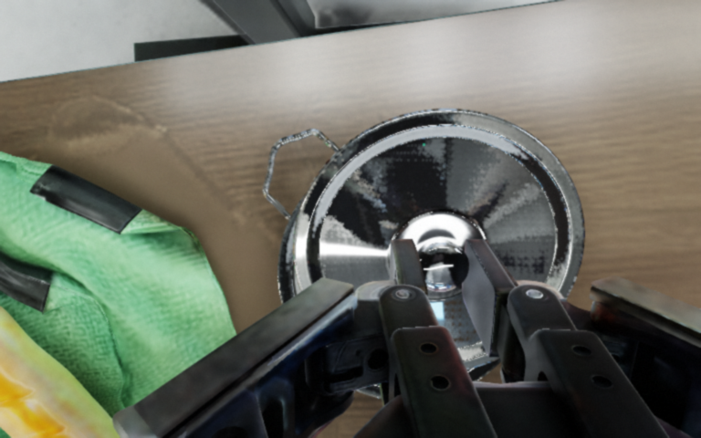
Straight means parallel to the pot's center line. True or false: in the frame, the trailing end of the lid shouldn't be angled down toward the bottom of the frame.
True
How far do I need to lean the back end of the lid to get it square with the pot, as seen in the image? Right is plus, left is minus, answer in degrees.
-6°
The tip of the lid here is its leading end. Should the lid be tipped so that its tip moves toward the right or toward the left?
Its tip should move toward the right.
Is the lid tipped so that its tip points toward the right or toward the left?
Its tip points toward the left.
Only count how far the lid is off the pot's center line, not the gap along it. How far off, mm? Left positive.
-11.9 mm
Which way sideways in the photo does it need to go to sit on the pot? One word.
left
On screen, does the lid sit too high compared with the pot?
Yes
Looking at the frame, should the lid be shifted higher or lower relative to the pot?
Lower
